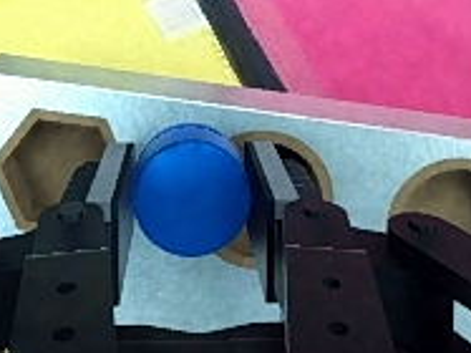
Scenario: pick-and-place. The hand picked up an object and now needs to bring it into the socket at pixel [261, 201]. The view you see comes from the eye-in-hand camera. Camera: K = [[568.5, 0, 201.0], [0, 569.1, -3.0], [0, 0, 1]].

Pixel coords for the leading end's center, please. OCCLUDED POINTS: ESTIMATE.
(190, 176)

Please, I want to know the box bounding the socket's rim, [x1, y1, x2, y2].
[201, 142, 321, 258]

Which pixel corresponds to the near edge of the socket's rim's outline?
(253, 142)

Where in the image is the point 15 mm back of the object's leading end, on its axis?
(190, 197)

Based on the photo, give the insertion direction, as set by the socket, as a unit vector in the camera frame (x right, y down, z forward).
[-0.02, -0.10, 0.99]

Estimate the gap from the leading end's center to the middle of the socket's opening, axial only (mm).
4.9 mm

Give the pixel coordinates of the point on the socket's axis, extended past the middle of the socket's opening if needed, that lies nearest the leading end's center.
(264, 209)

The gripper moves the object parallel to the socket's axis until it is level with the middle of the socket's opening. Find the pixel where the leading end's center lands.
(190, 169)

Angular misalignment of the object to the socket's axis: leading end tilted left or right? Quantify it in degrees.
left, 1 degree

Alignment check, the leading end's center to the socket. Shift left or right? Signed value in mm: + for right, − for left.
18.7

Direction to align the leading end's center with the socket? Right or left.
right

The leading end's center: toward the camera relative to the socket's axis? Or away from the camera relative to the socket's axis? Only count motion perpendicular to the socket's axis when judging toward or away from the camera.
toward

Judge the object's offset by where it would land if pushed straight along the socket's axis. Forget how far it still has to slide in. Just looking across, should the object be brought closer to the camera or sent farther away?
farther away

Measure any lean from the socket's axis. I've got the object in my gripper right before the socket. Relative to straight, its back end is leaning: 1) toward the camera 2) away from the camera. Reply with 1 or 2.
1

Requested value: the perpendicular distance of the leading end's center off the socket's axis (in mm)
22.4 mm
